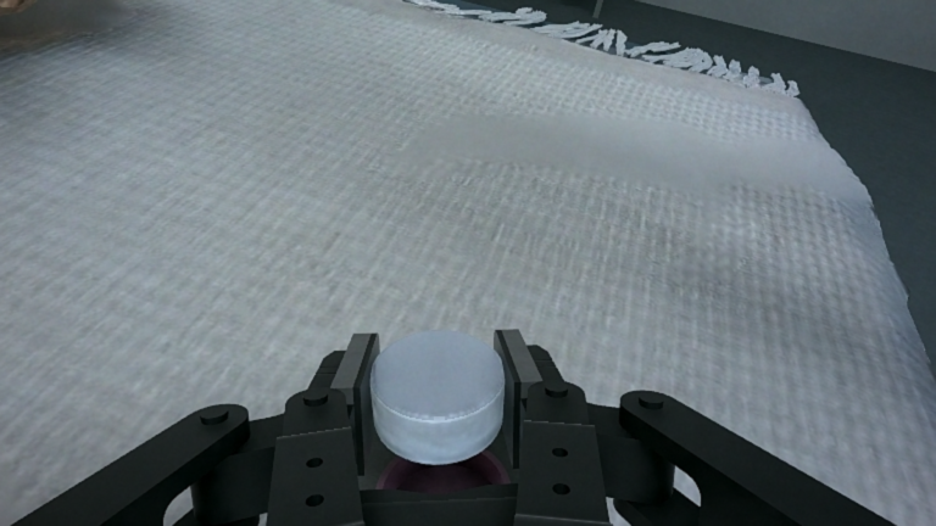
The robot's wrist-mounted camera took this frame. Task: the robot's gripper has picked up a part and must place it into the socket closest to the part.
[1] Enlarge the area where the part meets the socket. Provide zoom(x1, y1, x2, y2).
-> zoom(320, 266, 580, 526)
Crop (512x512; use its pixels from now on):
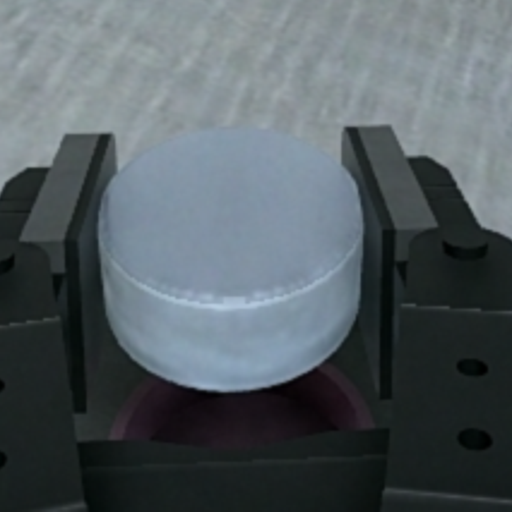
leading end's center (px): (233, 294)
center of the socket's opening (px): (242, 443)
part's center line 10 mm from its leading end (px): (232, 239)
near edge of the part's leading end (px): (239, 398)
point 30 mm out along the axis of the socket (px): (233, 293)
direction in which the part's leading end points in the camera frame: [-0.01, 0.87, 0.50]
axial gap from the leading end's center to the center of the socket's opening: 27.3 mm
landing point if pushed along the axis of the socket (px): (241, 428)

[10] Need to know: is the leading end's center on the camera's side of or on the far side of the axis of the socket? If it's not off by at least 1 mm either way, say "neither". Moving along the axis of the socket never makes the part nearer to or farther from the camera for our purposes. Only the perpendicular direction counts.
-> far side

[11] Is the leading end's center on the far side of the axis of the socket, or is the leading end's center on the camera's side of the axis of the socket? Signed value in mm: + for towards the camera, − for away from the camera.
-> -2.6

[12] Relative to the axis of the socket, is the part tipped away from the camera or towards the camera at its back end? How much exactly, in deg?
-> 1° towards

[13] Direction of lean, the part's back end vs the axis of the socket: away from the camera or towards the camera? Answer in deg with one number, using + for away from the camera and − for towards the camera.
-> -1

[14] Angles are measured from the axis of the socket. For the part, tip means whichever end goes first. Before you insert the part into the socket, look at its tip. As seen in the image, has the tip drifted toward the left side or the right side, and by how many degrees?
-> The left side, 2 degrees

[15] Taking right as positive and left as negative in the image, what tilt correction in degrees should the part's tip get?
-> 2°
